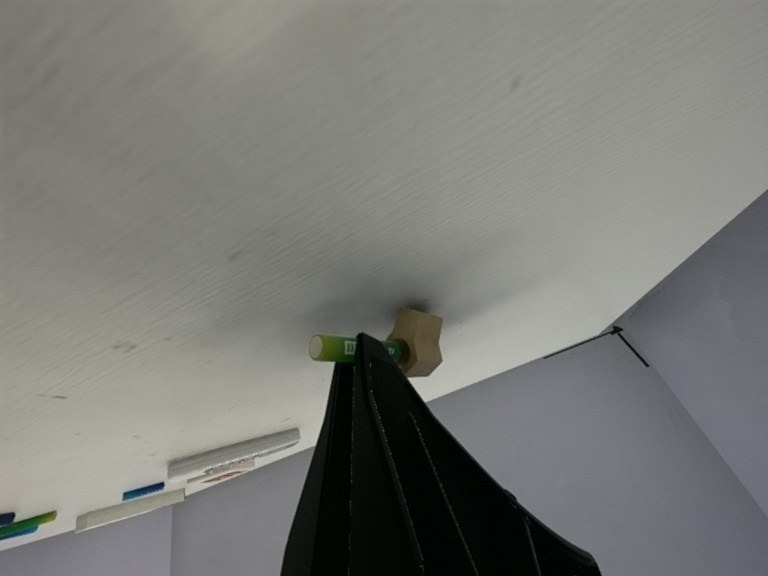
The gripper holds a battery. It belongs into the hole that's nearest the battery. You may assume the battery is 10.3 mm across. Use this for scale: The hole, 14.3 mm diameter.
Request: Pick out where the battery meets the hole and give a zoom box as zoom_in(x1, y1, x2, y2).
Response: zoom_in(310, 280, 430, 400)
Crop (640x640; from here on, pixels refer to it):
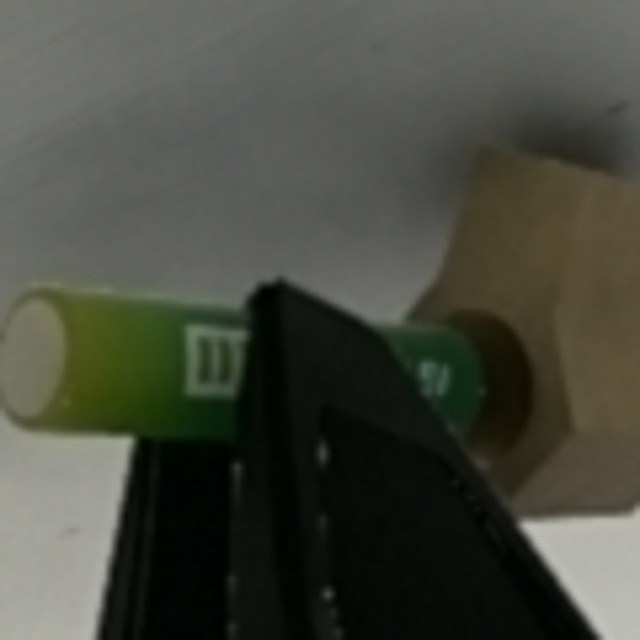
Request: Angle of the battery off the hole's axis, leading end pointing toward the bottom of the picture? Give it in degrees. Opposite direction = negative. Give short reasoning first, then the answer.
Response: Leading end at (450,386)
30 mm back along its center line: (191,368)
If it were straight, that would be at (213,372)
The difference has a component of 2.2 px toward the top of the picture
At about 13.61 px/mm, that's 2.2 / 13.61 = 0.2 mm
Its tail end leans asin(0.2 / 30) = 0° that way
So: 0
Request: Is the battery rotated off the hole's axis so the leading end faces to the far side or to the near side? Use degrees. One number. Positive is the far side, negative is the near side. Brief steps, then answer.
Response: If it were straight, the battery would be seen about 36° from end-on
It's seen about 41° from end-on
Its tail end leans 41 - 36 = 5° to the far side, so its leading end points to the near side
So: -5
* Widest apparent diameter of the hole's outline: 161 px
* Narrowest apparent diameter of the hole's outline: 127 px
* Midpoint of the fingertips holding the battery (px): (337,374)
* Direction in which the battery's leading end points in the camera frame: [0.68, 0.20, 0.70]
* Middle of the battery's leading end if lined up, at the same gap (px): (446,387)
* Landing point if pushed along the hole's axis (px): (473,387)
